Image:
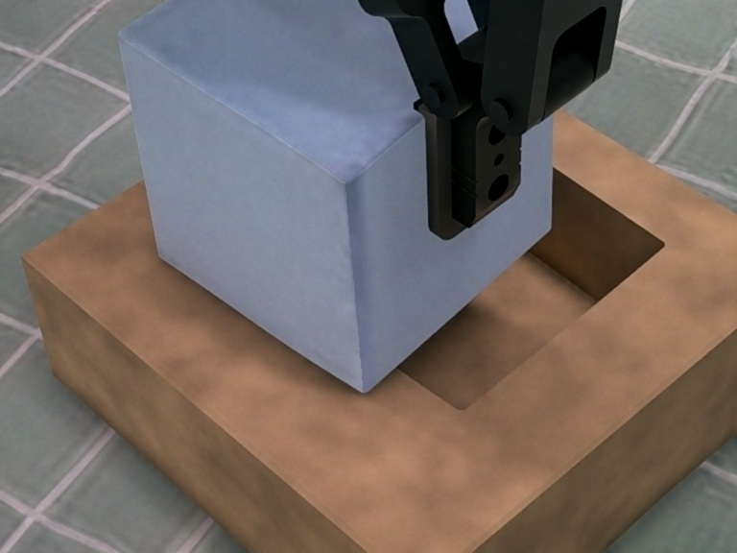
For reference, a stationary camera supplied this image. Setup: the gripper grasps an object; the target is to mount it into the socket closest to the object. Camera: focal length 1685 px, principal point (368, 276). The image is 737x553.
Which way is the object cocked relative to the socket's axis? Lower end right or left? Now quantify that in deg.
right, 1°
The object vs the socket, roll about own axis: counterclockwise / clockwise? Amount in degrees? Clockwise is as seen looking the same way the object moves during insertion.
counterclockwise, 3°
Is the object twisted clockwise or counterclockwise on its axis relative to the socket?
counterclockwise
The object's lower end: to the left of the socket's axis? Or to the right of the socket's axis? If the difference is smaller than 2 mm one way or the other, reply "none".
left
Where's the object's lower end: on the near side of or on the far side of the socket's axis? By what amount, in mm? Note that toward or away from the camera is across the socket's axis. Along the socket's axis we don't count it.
far side, 1.4 mm
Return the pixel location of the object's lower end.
(360, 241)
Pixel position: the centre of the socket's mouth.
(458, 244)
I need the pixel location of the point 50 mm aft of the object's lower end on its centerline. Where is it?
(345, 84)
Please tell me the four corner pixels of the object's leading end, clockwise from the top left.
(157, 257), (358, 107), (562, 226), (360, 399)
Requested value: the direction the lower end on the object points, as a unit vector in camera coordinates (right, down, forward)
[0.06, 0.68, 0.73]
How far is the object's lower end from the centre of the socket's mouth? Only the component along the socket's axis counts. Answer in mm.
1.1 mm
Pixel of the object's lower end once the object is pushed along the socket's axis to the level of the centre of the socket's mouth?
(360, 244)
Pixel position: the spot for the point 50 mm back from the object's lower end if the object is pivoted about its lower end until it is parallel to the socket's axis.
(349, 82)
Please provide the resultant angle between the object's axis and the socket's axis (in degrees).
1°
